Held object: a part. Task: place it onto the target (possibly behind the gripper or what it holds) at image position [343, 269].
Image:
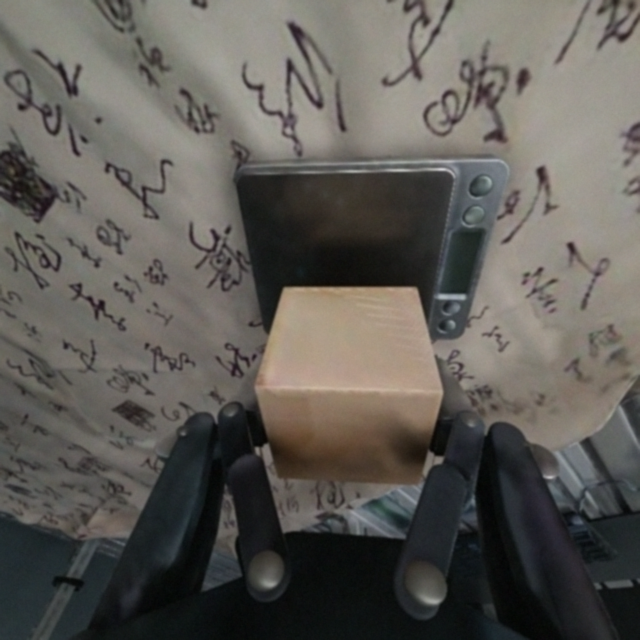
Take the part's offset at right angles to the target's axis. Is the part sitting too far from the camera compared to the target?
Yes
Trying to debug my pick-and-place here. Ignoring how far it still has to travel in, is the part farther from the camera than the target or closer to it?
Farther
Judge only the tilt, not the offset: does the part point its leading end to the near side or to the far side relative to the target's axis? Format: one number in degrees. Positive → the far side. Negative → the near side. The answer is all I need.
0.6
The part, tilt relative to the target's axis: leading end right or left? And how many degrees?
0.4 degrees left
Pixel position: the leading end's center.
(349, 336)
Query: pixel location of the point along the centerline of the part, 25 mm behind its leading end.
(348, 373)
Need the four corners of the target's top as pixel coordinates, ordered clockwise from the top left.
(232, 172), (459, 167), (425, 341), (265, 337)
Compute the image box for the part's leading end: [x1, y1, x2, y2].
[283, 286, 417, 377]
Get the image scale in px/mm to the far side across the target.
1.6
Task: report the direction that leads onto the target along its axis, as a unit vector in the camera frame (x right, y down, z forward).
[0.09, -0.63, 0.77]
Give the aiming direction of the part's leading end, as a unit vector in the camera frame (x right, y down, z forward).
[0.08, -0.62, 0.78]
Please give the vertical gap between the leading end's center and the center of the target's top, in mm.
31.7
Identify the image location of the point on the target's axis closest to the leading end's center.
(340, 304)
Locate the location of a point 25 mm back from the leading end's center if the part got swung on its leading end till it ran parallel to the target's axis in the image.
(347, 373)
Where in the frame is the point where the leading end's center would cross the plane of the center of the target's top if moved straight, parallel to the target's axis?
(350, 299)
